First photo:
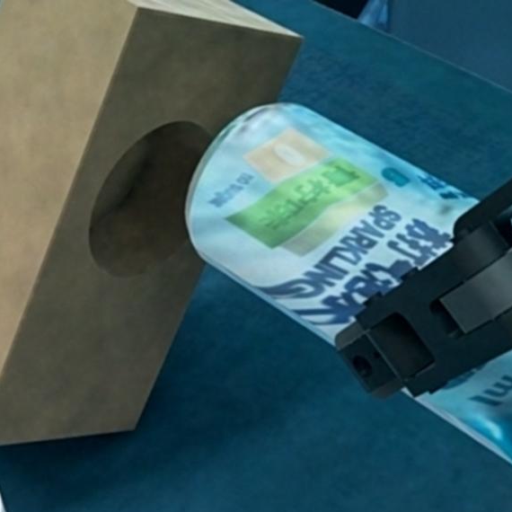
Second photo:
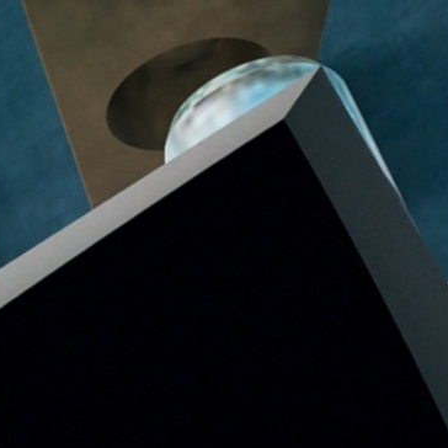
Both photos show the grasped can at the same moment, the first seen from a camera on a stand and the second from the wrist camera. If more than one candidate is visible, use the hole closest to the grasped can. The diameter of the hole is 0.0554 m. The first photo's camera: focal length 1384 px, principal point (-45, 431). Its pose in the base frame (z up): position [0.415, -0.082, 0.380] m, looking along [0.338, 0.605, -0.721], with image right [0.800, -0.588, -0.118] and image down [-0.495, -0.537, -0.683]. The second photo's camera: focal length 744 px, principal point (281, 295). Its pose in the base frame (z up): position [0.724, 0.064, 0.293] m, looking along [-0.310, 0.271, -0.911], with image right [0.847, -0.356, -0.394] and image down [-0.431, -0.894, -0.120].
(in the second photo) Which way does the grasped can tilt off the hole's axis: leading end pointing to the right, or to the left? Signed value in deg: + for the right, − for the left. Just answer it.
-1
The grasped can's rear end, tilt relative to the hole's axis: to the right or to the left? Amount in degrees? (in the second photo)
right, 1 deg
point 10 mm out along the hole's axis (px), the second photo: (204, 126)
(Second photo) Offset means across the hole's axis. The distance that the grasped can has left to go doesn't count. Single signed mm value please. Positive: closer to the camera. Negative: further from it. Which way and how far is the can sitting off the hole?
15.8
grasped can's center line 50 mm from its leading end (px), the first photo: (363, 250)
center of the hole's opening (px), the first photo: (154, 201)
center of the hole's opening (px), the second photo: (193, 99)
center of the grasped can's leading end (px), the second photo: (248, 111)
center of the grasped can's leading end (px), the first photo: (239, 176)
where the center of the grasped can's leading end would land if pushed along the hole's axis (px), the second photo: (225, 54)
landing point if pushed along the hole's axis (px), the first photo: (195, 149)
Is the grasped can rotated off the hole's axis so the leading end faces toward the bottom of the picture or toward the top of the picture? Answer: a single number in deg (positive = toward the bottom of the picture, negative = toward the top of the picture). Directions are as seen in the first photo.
0
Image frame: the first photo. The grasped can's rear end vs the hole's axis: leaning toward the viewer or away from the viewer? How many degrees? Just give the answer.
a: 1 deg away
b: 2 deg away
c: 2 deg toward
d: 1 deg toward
b
